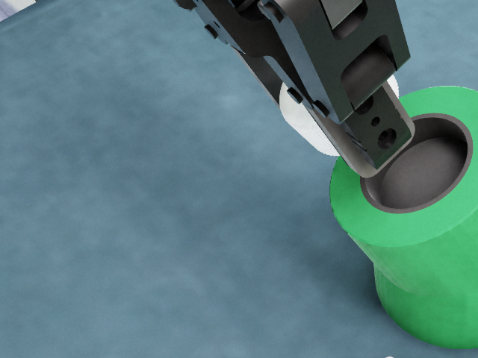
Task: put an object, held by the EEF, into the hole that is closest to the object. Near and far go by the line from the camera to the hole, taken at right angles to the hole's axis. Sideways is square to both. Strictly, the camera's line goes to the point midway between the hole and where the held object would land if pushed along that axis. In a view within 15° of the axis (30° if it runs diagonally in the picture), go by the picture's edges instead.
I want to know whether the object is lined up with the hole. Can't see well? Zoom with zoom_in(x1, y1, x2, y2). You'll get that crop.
zoom_in(188, 0, 478, 290)
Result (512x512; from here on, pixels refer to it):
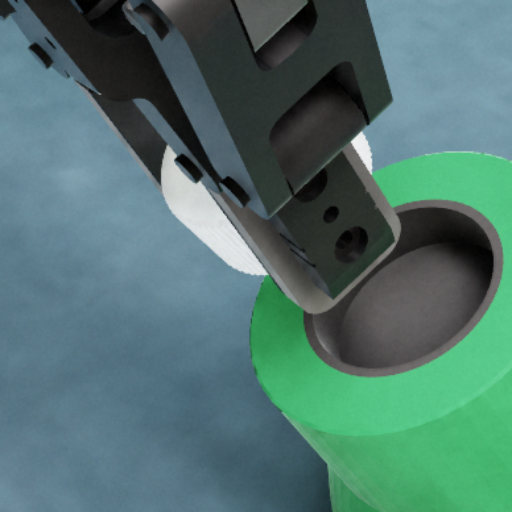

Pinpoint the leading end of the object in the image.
x=290, y=194

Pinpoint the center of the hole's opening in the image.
x=400, y=286

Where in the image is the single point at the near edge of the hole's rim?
x=445, y=343

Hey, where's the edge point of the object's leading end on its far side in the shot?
x=253, y=144

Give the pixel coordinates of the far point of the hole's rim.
x=359, y=233

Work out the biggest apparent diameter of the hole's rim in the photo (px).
199

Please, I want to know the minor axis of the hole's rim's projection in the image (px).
139

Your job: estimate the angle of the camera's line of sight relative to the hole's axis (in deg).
45

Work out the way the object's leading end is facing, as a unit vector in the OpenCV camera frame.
[0.60, 0.46, 0.65]

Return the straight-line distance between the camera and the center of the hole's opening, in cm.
32.5 cm

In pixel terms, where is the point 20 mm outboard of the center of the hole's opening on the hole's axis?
x=350, y=219

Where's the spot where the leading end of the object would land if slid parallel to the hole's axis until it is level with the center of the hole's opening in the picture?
x=346, y=266

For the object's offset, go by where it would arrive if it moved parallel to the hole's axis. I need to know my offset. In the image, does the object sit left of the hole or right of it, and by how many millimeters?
Left of it, 6 mm

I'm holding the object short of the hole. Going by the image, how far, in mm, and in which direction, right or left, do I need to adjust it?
6 mm, right

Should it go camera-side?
Yes.

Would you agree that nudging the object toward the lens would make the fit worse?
No

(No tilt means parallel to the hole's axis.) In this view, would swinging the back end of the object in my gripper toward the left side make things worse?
Yes

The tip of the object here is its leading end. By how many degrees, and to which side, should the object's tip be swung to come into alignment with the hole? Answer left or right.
6 degrees, left

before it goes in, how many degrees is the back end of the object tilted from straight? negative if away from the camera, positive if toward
+3°

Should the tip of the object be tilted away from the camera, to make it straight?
No
